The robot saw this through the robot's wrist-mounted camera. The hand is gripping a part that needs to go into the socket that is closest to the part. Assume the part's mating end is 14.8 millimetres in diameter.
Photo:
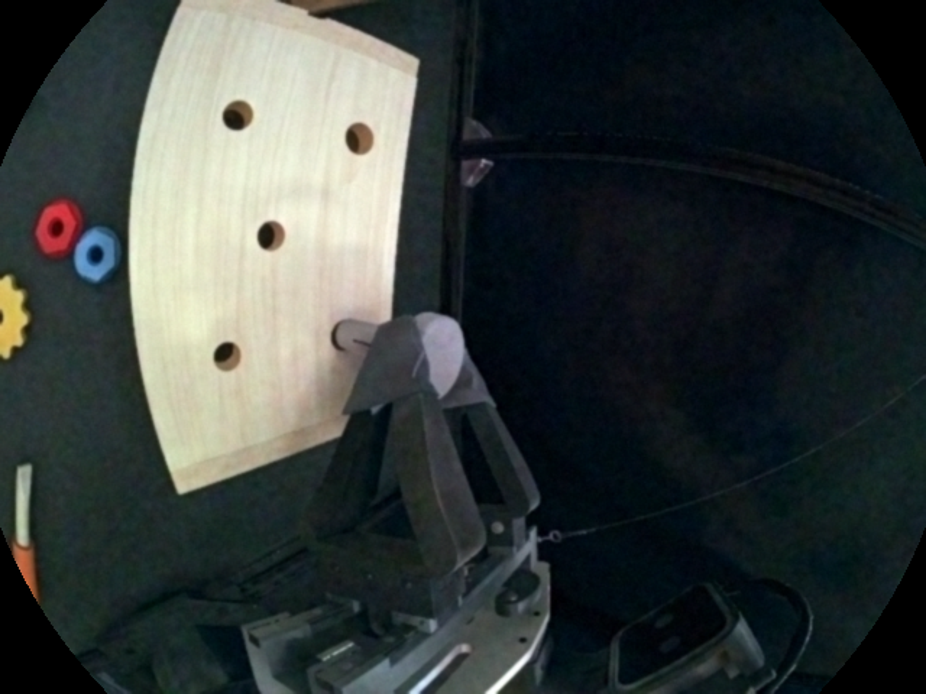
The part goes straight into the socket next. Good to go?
Not yet. Tilt the part's rear end 5° toward the bottom of the picture and 5° toward the viewer, pivoting on its leading end. Shift the part 1 mm toward the bottom of the picture and 2 mm away from the viewer. Then guide it straight in.
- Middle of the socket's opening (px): (344, 335)
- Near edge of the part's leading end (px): (336, 328)
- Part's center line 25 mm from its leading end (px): (384, 344)
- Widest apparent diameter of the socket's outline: 32 px
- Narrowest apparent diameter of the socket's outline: 25 px
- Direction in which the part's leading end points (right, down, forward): [-0.85, -0.21, 0.48]
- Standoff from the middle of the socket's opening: 4 mm
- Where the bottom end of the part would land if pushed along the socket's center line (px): (342, 331)
